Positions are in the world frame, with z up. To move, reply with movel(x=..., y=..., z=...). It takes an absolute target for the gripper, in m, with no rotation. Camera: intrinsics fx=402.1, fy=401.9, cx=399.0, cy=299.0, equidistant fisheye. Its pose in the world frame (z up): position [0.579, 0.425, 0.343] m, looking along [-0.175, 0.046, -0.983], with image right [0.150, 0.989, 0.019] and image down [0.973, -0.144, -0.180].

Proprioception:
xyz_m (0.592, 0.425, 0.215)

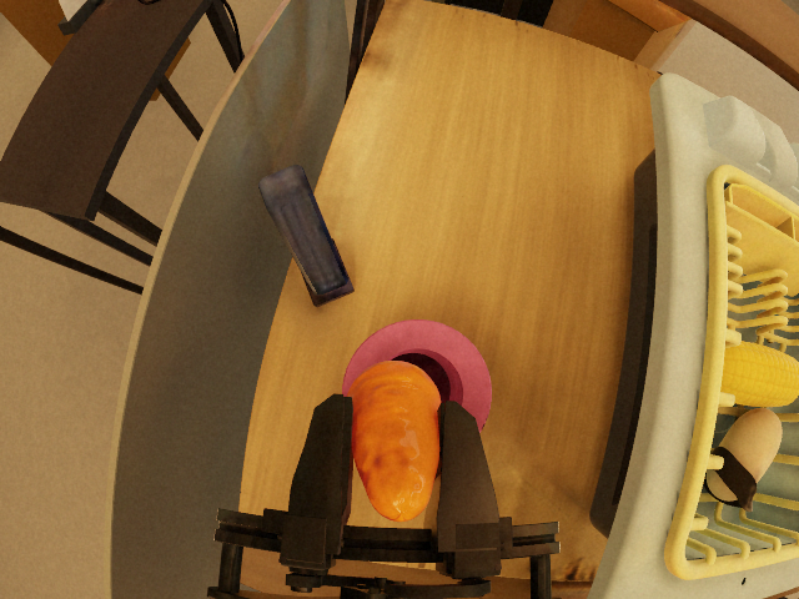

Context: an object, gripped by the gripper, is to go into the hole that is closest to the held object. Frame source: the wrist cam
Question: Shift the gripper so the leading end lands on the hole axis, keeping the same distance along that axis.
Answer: movel(x=0.593, y=0.435, z=0.215)

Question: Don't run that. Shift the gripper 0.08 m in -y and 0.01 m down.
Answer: movel(x=0.592, y=0.345, z=0.205)
